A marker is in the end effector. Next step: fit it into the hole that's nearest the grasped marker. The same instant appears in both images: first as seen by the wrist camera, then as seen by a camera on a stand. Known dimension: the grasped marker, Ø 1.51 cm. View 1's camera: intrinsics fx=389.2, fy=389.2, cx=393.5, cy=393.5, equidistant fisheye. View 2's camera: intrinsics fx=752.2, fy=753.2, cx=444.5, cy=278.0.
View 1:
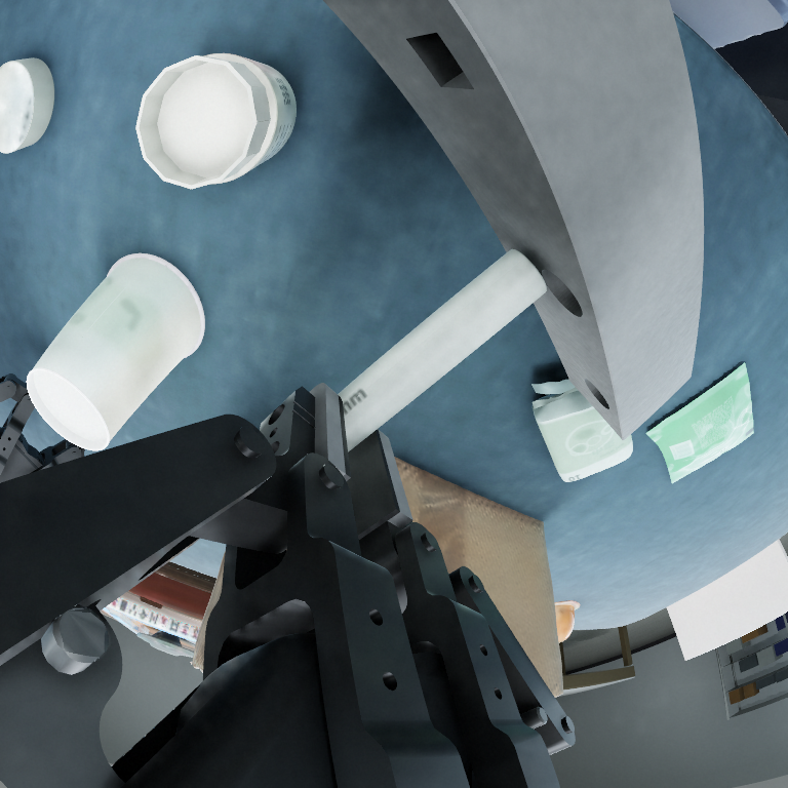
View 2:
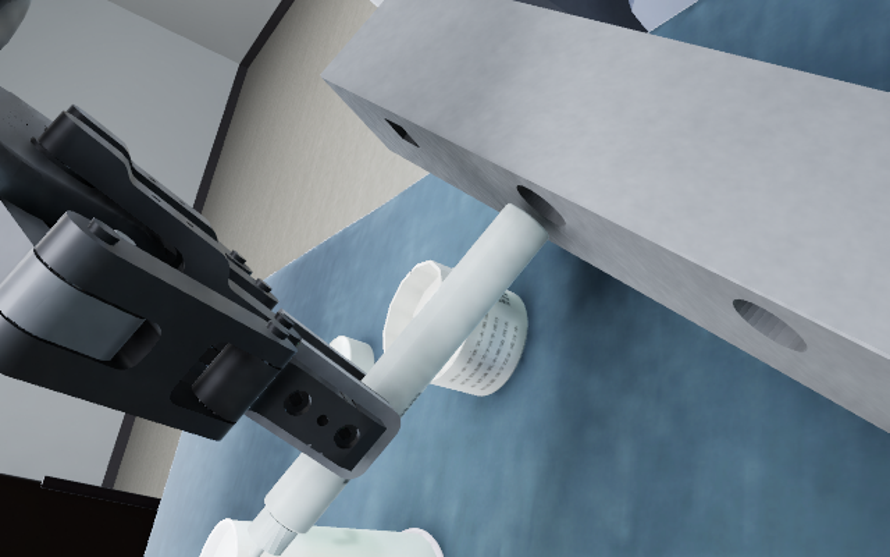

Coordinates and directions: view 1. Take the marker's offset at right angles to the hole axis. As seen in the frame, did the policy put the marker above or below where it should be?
Above

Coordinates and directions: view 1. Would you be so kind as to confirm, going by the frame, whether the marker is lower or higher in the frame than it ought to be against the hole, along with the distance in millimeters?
Higher, 10.7 mm
